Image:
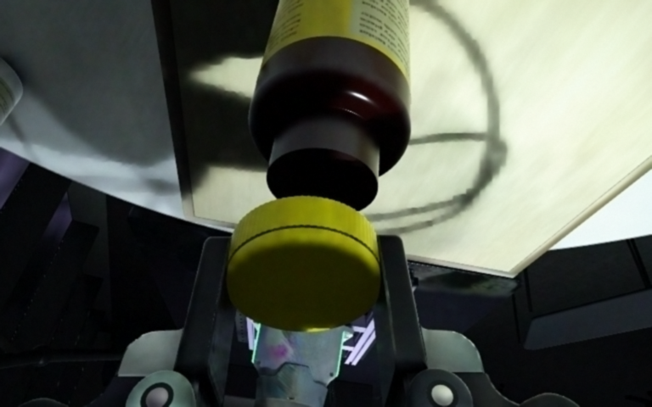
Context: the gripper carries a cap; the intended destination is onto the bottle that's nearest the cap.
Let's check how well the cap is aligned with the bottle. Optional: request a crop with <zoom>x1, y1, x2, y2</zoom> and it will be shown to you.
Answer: <zoom>160, 80, 450, 370</zoom>
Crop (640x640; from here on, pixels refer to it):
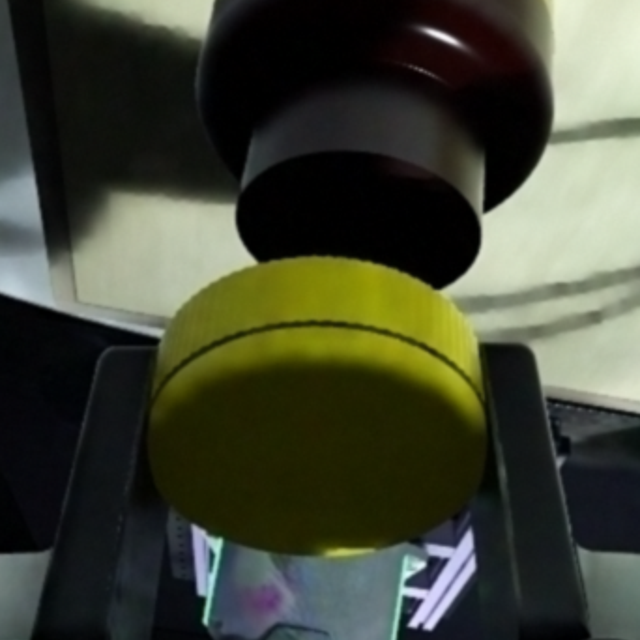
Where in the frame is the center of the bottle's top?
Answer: (357, 234)
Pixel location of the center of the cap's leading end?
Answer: (320, 373)
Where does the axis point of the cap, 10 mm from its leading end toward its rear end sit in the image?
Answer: (318, 438)
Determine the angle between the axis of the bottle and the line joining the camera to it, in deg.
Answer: 53
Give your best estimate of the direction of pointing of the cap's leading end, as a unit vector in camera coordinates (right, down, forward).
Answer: [-0.02, -0.69, 0.73]
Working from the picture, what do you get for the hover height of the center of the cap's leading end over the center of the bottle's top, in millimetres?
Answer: 17.7
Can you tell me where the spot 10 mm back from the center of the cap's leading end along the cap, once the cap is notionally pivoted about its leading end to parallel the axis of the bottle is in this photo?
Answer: (309, 447)
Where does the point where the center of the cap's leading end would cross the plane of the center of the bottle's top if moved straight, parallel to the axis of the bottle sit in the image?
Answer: (336, 259)
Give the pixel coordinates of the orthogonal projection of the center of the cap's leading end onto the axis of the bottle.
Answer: (342, 351)
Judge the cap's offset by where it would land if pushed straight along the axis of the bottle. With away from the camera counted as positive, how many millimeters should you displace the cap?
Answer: -6.1 mm
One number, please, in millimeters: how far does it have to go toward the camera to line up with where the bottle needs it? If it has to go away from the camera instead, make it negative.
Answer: +6.1 mm
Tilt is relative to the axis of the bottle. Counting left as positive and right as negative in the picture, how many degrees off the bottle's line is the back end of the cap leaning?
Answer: -5°
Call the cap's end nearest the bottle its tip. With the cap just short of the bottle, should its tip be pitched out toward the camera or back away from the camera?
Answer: Out toward the camera
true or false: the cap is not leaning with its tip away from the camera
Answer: false
